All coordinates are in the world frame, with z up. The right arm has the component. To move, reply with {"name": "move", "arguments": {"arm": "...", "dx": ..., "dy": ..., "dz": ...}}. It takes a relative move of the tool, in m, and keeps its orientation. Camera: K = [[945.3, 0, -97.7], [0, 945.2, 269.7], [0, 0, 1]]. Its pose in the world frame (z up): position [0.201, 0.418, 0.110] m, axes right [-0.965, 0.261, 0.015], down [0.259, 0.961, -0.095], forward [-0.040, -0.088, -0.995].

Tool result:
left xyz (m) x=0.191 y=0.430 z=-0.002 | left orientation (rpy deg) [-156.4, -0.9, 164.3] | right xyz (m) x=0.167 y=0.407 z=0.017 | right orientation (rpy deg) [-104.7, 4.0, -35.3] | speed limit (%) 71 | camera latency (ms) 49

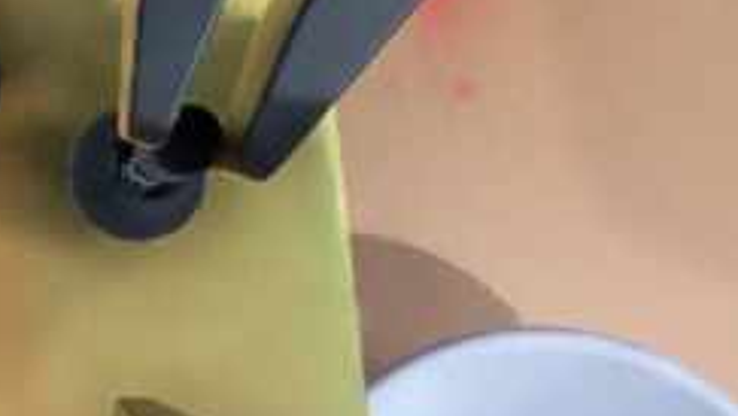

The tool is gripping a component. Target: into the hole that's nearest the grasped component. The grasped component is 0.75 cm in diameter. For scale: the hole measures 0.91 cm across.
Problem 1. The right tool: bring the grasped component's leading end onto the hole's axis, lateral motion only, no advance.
{"name": "move", "arguments": {"arm": "right", "dx": 0.000, "dy": 0.000, "dz": 0.000}}
